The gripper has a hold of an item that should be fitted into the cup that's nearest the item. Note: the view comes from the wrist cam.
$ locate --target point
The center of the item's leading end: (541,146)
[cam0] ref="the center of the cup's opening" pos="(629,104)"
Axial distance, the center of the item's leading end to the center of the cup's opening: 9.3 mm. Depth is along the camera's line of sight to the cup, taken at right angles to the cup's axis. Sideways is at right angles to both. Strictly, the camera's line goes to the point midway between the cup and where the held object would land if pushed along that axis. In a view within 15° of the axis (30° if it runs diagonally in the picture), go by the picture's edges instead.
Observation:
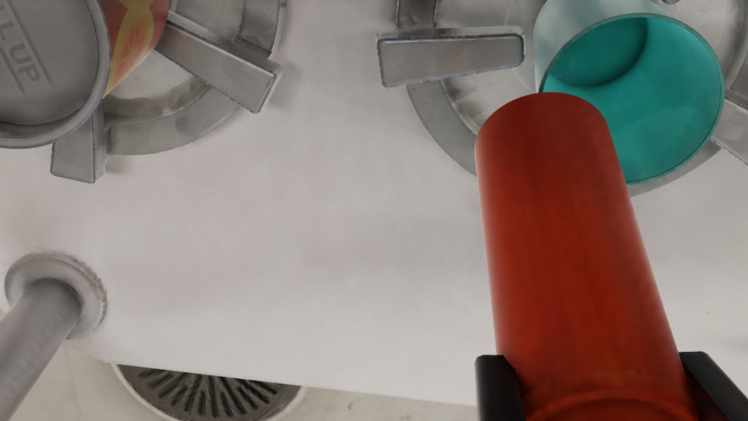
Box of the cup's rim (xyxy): [541, 17, 720, 182]
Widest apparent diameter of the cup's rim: 184 px
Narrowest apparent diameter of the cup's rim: 158 px
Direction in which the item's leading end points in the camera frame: [0.01, -0.70, 0.72]
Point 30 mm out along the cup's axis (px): (654,150)
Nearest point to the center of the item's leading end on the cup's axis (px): (636,117)
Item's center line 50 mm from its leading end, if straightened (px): (565,243)
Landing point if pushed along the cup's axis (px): (538,132)
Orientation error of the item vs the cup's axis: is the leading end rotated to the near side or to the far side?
Near side
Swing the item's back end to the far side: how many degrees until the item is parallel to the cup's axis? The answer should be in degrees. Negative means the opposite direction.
-16
